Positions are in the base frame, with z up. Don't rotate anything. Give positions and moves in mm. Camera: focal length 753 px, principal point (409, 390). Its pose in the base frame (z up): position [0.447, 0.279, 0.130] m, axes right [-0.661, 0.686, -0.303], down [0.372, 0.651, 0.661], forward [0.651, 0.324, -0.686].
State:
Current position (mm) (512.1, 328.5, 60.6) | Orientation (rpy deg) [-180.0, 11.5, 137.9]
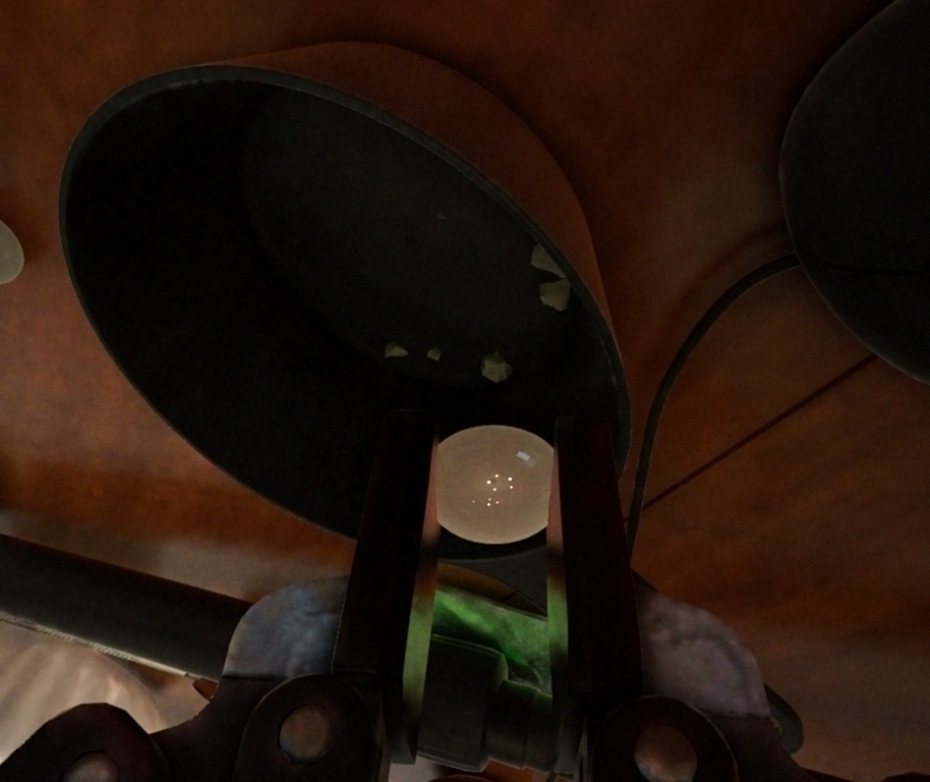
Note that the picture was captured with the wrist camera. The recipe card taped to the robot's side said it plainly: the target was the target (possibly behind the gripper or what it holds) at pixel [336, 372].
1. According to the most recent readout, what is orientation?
[-180.0, 11.5, 137.9]
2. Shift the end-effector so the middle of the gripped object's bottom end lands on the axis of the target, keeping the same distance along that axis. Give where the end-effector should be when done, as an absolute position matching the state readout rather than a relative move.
(526.9, 306.6, 60.6)
